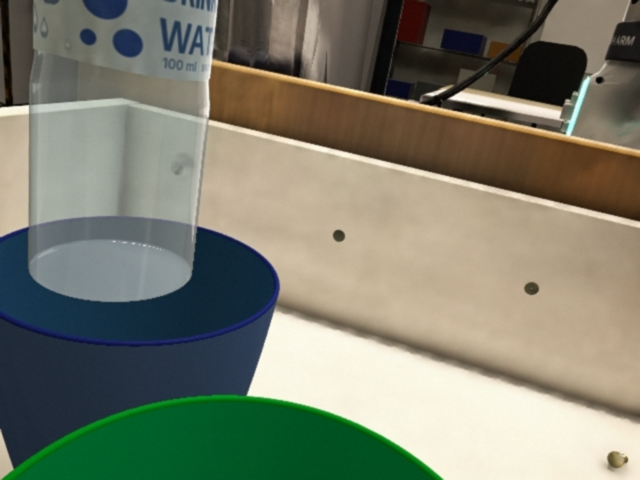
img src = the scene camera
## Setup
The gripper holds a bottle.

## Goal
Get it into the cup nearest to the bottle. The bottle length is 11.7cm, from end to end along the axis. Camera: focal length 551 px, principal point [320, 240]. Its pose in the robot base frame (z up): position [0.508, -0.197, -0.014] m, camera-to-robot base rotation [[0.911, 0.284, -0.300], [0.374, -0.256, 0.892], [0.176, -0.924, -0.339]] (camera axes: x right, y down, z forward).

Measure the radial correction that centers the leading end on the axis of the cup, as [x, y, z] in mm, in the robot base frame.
[-2.3, 11.7, 0.0]

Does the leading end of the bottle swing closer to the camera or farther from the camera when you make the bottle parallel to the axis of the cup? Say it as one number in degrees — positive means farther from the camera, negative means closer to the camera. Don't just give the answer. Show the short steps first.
If it were straight, the bottle would be seen about 65° from end-on
It's seen about 66° from end-on
Its top leans 66 - 65 = 1° farther from the camera, so its leading end points closer to the camera
So: +1

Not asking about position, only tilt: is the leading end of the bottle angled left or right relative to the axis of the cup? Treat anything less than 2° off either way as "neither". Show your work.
Leading end at [114, 270]
50 mm back along its center line: [125, 62]
If it were straight, that would be at [125, 62]
The difference has a component of 0.2 px right
At about 4.91 px/mm, that's 0.2 / 4.91 = 0.0 mm
Its top leans asin(0.0 / 50) = 0° that way
So: neither

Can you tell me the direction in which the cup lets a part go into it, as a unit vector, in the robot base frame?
[0.00, 0.00, -1.00]

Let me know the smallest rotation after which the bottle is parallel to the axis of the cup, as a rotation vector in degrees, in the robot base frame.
[1, 1, 0]

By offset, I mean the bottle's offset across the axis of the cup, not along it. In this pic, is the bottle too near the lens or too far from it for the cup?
Too near

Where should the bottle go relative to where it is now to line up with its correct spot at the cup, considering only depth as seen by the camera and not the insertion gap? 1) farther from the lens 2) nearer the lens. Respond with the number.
1

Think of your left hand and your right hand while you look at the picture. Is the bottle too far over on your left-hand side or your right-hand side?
It's too far over on the left-hand side.

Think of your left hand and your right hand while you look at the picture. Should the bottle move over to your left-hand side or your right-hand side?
It should move over to the right-hand side.

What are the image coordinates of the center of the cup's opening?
[137, 265]

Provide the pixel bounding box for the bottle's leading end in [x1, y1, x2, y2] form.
[28, 242, 191, 306]

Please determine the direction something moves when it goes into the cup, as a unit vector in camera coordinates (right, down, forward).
[-0.18, 0.92, 0.34]

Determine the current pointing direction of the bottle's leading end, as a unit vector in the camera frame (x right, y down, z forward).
[-0.17, 0.93, 0.32]

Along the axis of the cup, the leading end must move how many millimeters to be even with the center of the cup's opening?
3.1 mm

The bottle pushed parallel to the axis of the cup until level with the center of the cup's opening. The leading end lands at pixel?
[113, 282]

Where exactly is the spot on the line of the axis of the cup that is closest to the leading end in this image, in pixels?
[138, 254]

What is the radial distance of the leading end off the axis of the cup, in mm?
11.9
